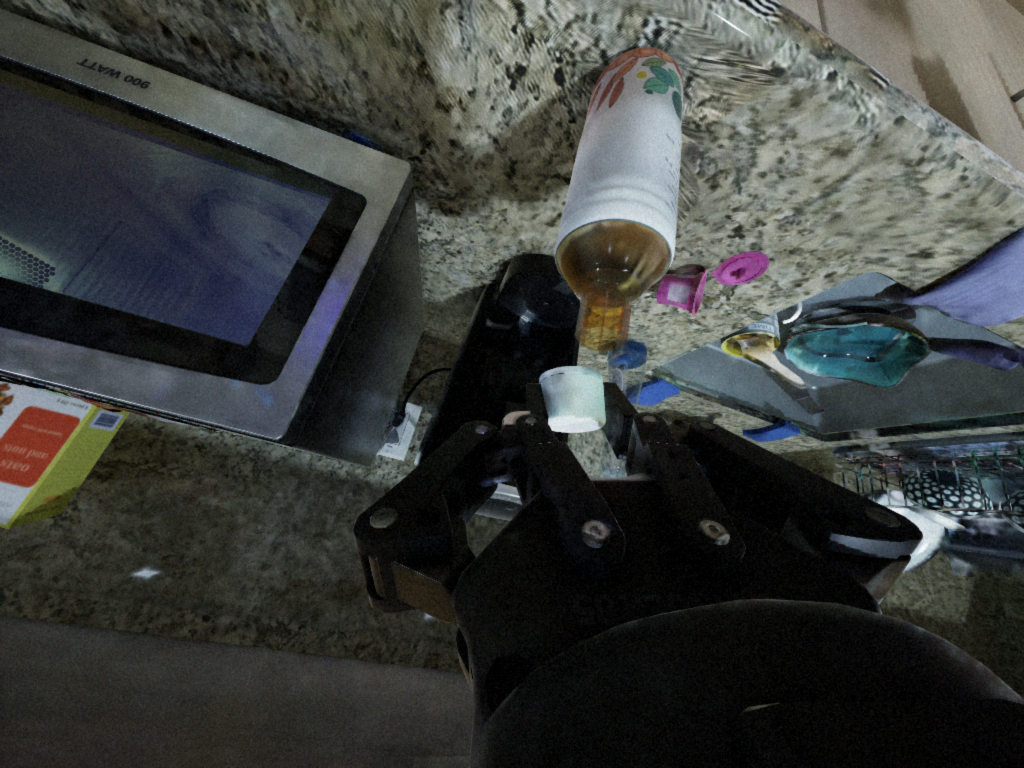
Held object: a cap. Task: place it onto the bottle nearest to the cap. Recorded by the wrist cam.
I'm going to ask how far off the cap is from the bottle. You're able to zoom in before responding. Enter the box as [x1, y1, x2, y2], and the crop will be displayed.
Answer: [500, 290, 650, 440]
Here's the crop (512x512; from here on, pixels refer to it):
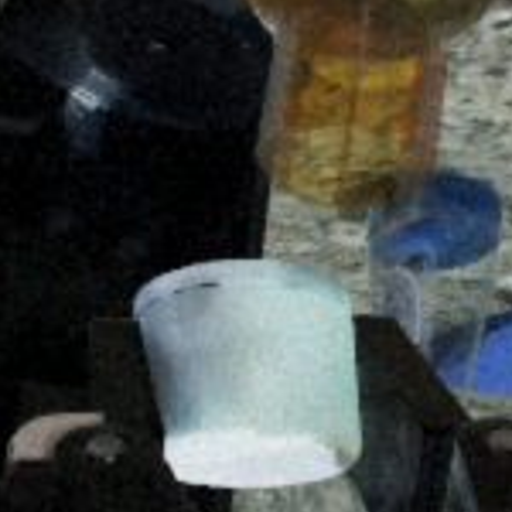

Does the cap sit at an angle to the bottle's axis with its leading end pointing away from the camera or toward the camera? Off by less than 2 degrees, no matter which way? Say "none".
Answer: none

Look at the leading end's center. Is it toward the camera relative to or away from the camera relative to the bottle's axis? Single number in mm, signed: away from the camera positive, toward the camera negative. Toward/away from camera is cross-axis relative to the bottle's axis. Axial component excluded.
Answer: 1.2

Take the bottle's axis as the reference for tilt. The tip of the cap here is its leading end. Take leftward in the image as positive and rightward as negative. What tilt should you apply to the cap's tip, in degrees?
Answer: -10°
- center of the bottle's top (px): [342, 167]
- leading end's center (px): [240, 302]
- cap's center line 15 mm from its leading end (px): [242, 398]
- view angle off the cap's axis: 67 degrees
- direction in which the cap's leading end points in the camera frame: [0.05, -0.92, 0.38]
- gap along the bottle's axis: 24.2 mm
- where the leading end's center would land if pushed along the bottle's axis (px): [265, 161]
